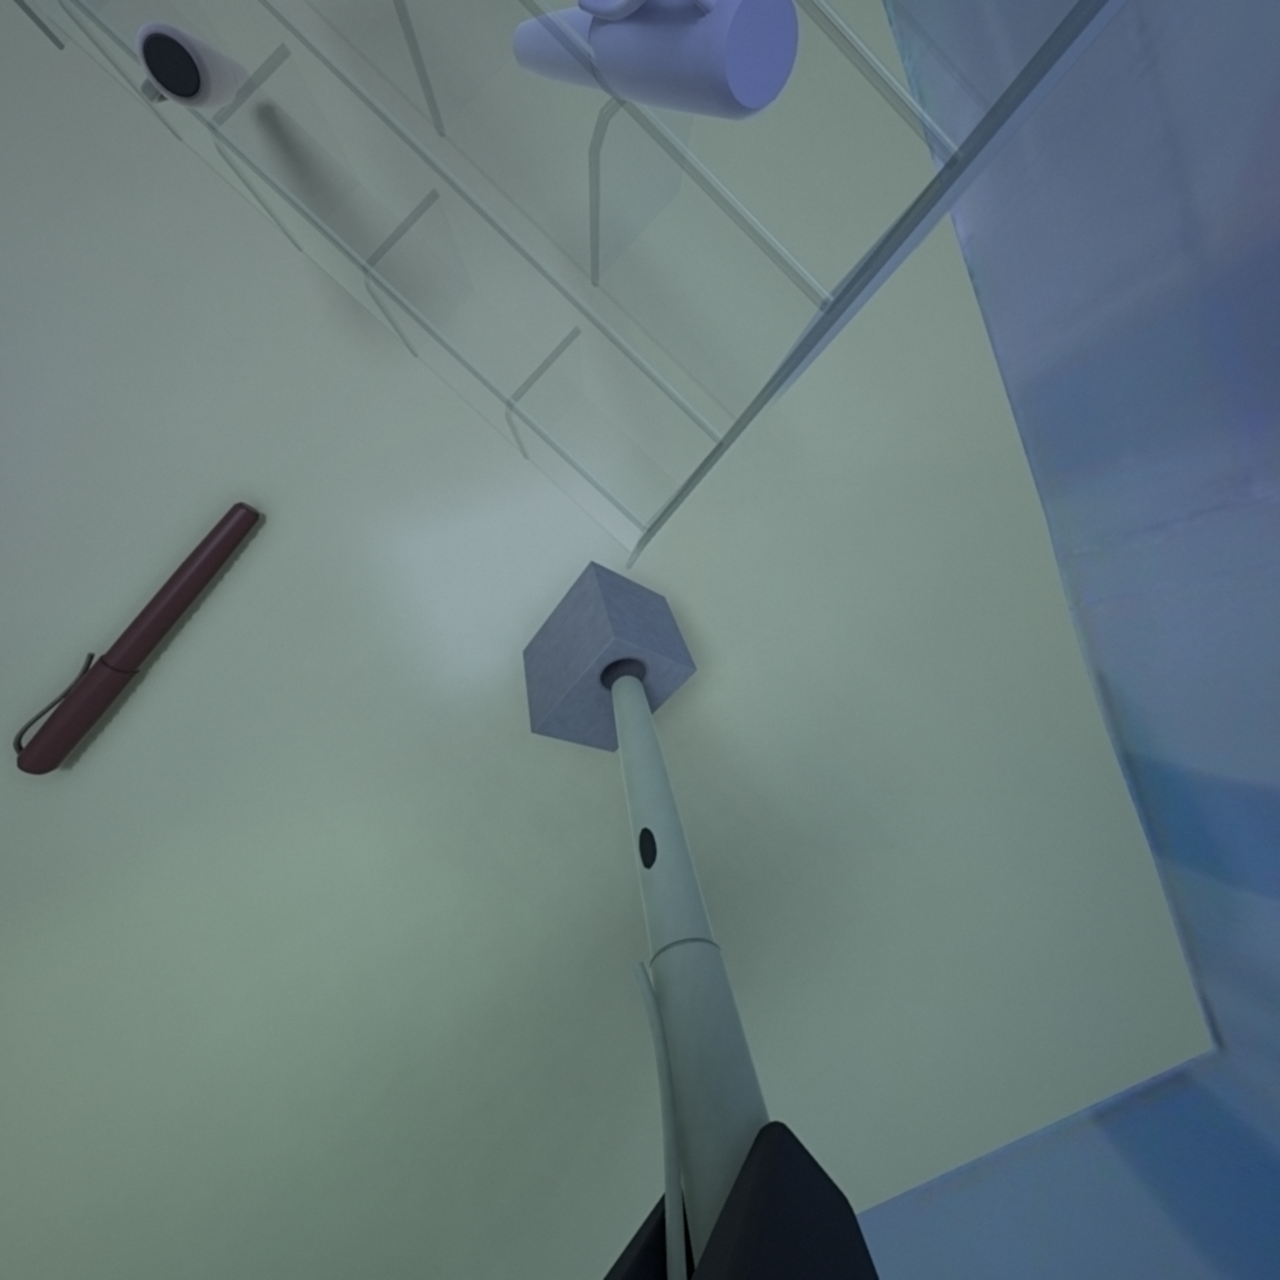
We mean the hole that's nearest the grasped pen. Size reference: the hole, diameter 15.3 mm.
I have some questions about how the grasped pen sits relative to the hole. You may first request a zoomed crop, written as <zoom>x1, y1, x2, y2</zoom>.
<zoom>560, 610, 720, 770</zoom>
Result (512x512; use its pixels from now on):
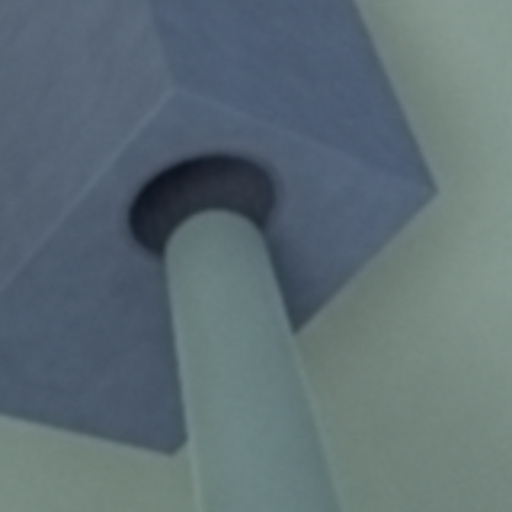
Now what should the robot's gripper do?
Swing the grasped pen's tail end 3° right and 13° farther from the camera, pivoting on its leading end. Shift the grasped pen 2.1 mm closer to the camera. Then slide it straight in.
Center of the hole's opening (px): x=202, y=208
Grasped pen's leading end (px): x=212, y=240
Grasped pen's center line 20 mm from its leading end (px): x=239, y=370
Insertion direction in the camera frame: [-0.24, -0.67, 0.70]
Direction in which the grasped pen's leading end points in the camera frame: [-0.15, -0.51, 0.85]
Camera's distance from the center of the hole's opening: 16.4 cm
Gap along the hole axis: 2.7 mm
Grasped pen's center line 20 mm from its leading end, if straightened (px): x=259, y=399
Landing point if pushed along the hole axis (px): x=206, y=221
